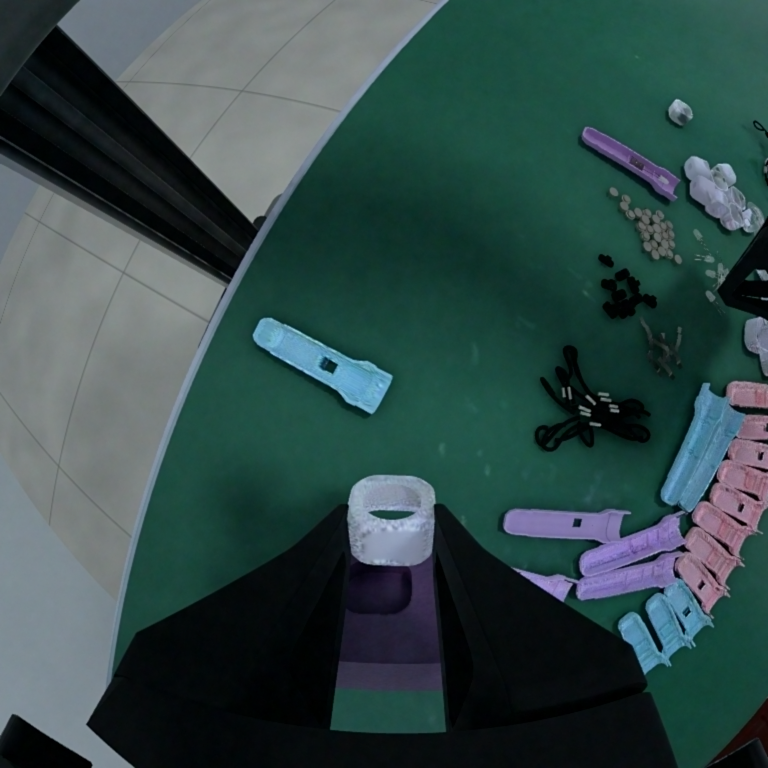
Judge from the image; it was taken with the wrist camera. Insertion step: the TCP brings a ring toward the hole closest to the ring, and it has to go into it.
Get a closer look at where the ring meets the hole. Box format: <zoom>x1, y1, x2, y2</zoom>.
<zoom>320, 470, 550, 700</zoom>
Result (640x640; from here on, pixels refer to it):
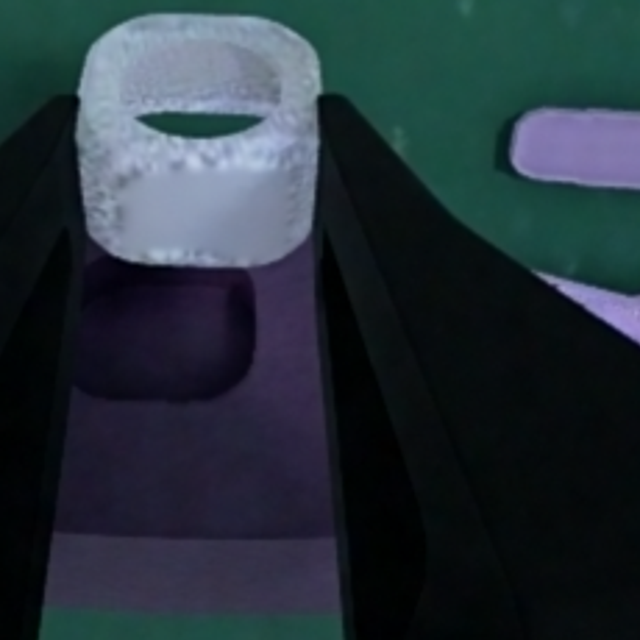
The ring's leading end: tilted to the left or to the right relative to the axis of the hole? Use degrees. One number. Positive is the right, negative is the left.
-3.7
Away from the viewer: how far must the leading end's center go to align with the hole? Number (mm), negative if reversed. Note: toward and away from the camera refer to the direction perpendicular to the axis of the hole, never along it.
10.5
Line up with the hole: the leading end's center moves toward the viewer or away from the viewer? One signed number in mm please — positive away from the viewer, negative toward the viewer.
10.5
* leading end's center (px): (200, 180)
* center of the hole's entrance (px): (158, 322)
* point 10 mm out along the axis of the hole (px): (151, 283)
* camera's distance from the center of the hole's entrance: 16.4 cm
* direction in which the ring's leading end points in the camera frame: [0.01, 0.92, 0.39]
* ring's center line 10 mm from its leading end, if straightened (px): (194, 119)
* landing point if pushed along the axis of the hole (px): (218, 371)
